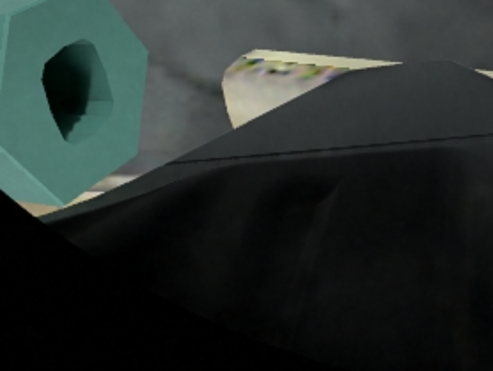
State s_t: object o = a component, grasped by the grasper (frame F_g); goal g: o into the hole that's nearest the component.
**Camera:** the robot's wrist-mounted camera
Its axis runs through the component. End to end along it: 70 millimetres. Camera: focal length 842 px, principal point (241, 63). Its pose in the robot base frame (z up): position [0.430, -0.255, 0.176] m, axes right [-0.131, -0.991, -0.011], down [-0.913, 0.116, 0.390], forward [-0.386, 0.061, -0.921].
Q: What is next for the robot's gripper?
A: Tilt the component's tail end 4.5 deg toward the top of the picture and 8.5 deg further from the camera, pivoting on its leading end. Move the component 7.8 mm nearer to the camera. Then push it straight in.
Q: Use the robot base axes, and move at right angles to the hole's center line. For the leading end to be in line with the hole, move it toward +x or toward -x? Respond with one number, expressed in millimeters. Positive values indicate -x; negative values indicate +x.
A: -3.0
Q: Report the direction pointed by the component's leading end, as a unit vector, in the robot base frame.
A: [-0.09, 0.76, -0.65]
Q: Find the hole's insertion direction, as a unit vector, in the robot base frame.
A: [-0.10, 0.85, -0.51]
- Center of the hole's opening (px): (79, 91)
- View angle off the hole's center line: 45.1 deg
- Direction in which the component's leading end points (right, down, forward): [-0.73, -0.08, 0.68]
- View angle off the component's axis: 47.8 deg
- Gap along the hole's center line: 21.3 mm
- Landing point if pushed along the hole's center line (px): (118, 89)
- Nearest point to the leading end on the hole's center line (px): (206, 96)
